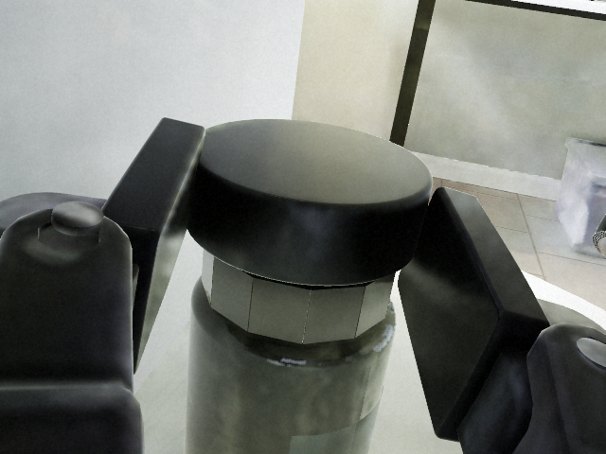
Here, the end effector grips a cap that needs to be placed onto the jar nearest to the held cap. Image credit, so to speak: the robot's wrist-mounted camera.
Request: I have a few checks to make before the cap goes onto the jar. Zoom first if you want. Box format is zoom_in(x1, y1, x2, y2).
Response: zoom_in(160, 40, 530, 410)
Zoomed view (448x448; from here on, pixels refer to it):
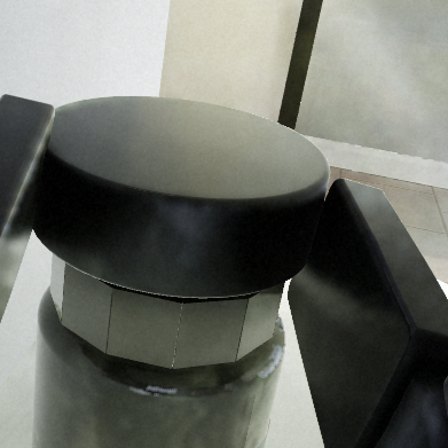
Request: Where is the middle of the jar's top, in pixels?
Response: (173, 239)
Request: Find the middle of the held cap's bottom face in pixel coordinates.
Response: (171, 224)
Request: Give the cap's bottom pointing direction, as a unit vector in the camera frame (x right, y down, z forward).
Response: [-0.12, 0.89, 0.44]
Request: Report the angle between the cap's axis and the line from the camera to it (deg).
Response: 63.8°
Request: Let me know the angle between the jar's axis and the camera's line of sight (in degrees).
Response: 63.5°
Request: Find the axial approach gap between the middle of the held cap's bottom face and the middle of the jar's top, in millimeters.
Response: 3.6 mm
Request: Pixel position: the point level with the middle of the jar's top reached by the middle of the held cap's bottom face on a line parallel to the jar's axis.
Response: (168, 244)
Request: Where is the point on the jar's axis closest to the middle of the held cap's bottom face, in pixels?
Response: (176, 219)
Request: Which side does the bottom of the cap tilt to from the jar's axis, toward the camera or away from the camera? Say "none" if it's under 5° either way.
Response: none
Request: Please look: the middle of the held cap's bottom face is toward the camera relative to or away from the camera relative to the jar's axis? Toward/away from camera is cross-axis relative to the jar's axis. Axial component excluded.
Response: toward
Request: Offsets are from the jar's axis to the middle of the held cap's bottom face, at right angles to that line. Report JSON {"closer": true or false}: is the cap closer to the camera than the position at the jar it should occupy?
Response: {"closer": true}
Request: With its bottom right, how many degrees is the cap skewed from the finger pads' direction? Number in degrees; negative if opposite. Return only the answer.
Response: 8.5
